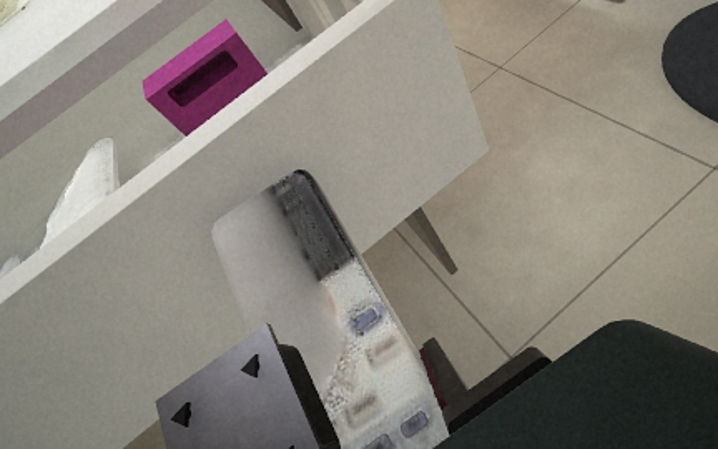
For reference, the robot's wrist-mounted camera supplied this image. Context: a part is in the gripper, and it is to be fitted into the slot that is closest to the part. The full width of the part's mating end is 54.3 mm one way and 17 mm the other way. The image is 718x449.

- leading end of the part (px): (261, 198)
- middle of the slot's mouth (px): (203, 79)
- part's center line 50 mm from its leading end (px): (307, 295)
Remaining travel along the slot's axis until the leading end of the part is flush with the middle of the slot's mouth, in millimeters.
Can't tell exactly from this far: probably 141 to 176 mm. A closer look would help.
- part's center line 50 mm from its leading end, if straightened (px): (299, 280)
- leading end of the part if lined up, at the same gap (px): (263, 213)
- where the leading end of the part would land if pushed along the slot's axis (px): (201, 67)
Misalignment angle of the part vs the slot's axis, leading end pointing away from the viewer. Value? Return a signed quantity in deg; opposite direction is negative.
-18
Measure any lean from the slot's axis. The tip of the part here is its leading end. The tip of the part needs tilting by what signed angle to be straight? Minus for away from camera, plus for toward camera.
-18°
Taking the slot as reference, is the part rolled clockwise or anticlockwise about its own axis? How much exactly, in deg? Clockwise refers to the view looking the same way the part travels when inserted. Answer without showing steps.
clockwise, 2°
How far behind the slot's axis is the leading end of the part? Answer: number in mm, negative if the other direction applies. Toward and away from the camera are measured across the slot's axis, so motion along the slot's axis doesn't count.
-10
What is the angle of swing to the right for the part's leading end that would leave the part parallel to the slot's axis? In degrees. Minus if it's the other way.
+1
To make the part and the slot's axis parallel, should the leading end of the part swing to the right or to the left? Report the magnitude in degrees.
right, 1°
